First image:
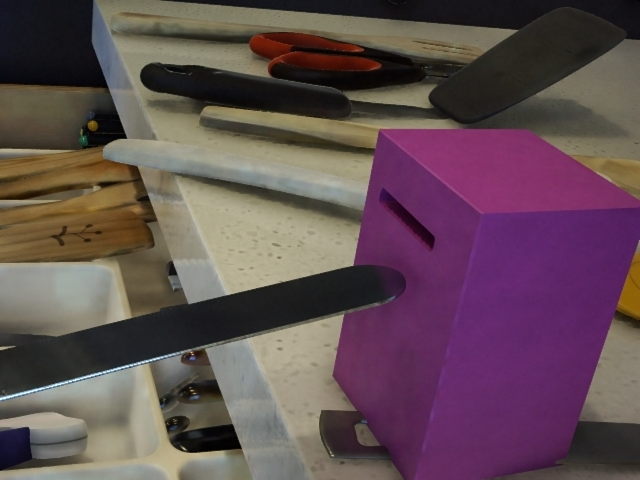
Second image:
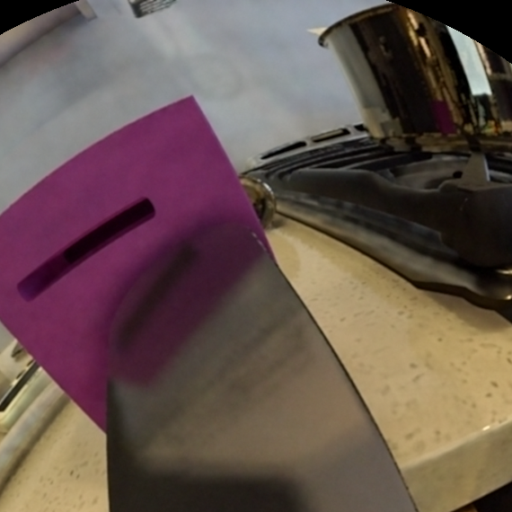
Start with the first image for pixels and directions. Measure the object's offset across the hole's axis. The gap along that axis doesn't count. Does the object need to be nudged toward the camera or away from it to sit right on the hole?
Away from it
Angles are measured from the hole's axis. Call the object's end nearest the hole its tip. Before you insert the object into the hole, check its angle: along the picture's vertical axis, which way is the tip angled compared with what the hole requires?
Up
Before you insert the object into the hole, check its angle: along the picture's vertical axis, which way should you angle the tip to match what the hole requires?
Down
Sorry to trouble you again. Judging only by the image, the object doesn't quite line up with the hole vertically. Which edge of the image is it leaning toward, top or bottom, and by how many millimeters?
Bottom, 14.9 mm
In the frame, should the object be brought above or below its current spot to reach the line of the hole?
Above
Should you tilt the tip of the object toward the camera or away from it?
away
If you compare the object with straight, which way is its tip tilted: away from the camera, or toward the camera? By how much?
Toward the camera, 11 degrees
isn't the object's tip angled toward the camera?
yes
